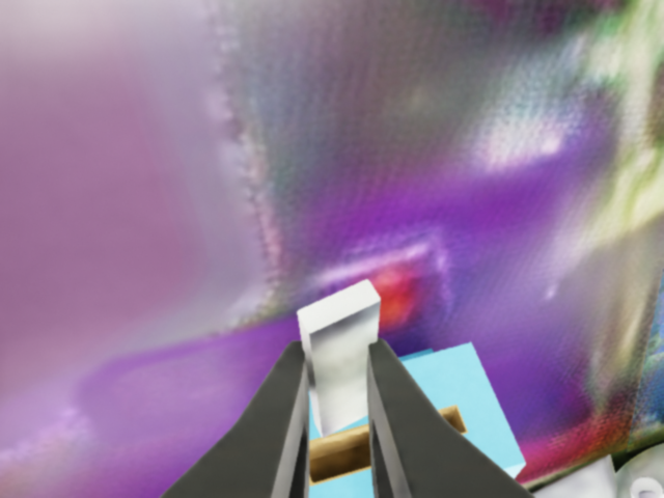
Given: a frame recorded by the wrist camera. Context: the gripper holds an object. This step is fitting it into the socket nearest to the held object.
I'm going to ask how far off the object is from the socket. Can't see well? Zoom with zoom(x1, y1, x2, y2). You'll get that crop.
zoom(250, 298, 450, 498)
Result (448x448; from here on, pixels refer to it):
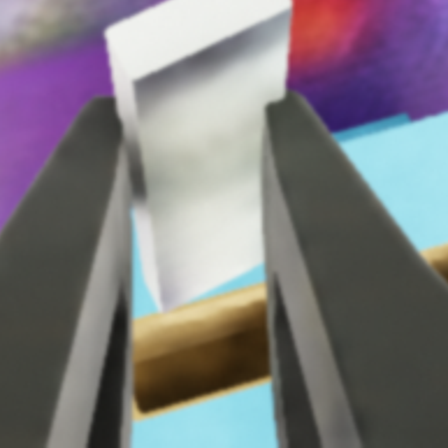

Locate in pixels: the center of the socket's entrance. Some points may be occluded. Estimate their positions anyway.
(205,348)

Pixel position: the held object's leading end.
(207,267)

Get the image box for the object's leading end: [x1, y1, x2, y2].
[142, 220, 272, 315]

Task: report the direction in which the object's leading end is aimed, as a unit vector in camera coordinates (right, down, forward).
[0.02, 0.56, 0.83]

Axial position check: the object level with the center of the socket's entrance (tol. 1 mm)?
No

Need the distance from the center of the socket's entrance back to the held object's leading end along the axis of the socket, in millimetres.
17.7 mm

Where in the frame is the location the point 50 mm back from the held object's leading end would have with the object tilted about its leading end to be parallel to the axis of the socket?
(191,39)

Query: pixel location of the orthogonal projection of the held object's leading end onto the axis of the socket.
(201,299)

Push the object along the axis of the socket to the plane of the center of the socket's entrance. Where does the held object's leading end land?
(210,319)

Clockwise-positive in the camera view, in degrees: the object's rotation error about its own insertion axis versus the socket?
-11°

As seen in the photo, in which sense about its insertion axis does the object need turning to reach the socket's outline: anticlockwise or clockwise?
clockwise

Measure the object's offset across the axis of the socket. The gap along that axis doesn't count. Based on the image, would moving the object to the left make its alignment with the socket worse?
No

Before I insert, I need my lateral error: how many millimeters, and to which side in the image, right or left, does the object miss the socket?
0.9 mm, right

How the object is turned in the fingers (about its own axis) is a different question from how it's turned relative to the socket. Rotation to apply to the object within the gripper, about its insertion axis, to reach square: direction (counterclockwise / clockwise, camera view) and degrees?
clockwise, 26°

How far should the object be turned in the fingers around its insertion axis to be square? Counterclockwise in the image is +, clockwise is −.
-26°

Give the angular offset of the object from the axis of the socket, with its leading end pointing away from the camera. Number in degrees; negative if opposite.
+1

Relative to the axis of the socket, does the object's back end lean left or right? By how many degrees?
Right, 1°

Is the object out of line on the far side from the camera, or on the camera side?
On the far side from the camera, 3.3 mm.

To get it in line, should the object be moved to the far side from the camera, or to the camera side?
To the camera side, 3.3 mm.
